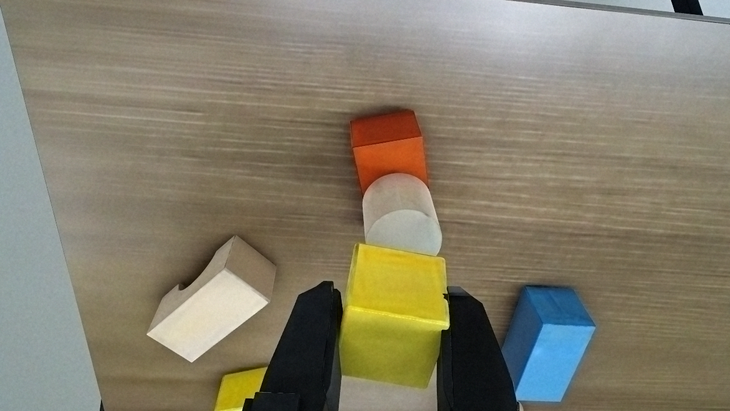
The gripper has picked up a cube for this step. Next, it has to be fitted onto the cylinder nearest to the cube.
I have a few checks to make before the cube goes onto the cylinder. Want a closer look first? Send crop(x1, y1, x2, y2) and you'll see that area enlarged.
crop(270, 170, 490, 390)
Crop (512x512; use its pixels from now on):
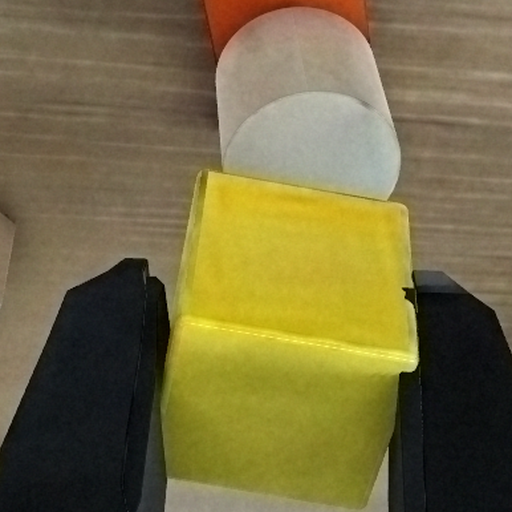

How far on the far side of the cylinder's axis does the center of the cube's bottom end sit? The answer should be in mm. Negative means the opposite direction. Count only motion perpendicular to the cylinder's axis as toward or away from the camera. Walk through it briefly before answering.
Leading end at [284, 262], cylinder at [312, 169]
Gap along the axis ≈ 26.7 mm
Pushed straight on, it lands at [269, 156]
Its miss has a component of 19.5 px towards the camera
Scale that way ≈ 4.96 px/mm
Offset = 19.5 / 4.96 = 3.9 mm
So: -3.9

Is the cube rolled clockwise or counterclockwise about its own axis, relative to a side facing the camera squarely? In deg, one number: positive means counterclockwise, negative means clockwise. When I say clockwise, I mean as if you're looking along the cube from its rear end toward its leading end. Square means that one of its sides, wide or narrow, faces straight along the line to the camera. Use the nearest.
-9

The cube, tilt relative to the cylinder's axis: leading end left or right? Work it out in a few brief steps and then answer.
Leading end at [284, 262]
20 mm back along its center line: [279, 366]
If it were straight, that would be at [298, 362]
The difference has a component of 18.8 px left
At about 7.71 px/mm, that's 18.8 / 7.71 = 2.4 mm
Its rear end leans asin(2.4 / 20) = 7° that way, so its leading end points right
So: Right

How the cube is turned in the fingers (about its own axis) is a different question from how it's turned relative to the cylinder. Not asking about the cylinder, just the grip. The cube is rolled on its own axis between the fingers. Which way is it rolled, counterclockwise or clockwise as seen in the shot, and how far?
Clockwise, 11°

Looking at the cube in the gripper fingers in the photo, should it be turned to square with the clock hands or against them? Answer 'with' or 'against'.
against

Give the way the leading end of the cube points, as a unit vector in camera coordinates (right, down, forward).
[0.08, -0.54, 0.84]
